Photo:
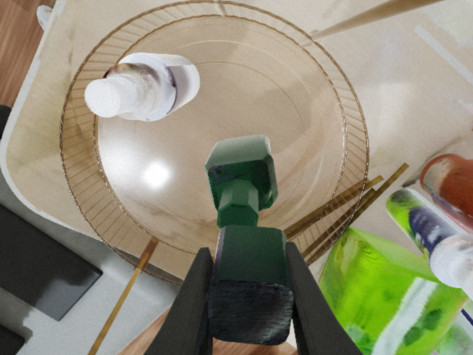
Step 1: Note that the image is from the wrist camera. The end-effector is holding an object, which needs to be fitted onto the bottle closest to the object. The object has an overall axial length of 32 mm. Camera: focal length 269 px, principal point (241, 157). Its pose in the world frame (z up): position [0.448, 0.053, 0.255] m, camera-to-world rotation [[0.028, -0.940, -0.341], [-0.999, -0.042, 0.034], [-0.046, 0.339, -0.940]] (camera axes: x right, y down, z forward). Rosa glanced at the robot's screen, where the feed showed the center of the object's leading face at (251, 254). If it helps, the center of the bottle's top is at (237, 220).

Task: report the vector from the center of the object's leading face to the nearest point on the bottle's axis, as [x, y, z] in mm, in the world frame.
[-0.7, 8.0, 0.0]

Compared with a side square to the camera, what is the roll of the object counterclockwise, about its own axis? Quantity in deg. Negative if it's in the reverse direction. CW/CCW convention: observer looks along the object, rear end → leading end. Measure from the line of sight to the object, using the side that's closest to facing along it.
-3

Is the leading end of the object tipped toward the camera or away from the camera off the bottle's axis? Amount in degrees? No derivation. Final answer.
away, 4 degrees

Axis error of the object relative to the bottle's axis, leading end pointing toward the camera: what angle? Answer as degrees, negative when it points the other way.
-4

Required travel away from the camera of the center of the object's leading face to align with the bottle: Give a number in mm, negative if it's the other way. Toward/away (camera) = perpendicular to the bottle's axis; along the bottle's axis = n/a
0.8

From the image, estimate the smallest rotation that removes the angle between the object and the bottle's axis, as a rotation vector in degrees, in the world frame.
[1, -4, 0]

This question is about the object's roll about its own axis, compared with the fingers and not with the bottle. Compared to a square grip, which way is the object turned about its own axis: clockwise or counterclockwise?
clockwise

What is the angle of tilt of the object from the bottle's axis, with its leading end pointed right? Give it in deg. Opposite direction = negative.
1

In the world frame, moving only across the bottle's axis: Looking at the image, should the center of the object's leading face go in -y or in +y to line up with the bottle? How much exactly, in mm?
+y, 8.0 mm

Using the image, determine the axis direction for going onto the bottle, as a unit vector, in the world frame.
[0.00, 0.00, -1.00]
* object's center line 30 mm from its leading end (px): (249, 308)
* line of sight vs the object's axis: 36 degrees
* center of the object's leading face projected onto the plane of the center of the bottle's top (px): (251, 219)
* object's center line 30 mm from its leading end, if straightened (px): (250, 313)
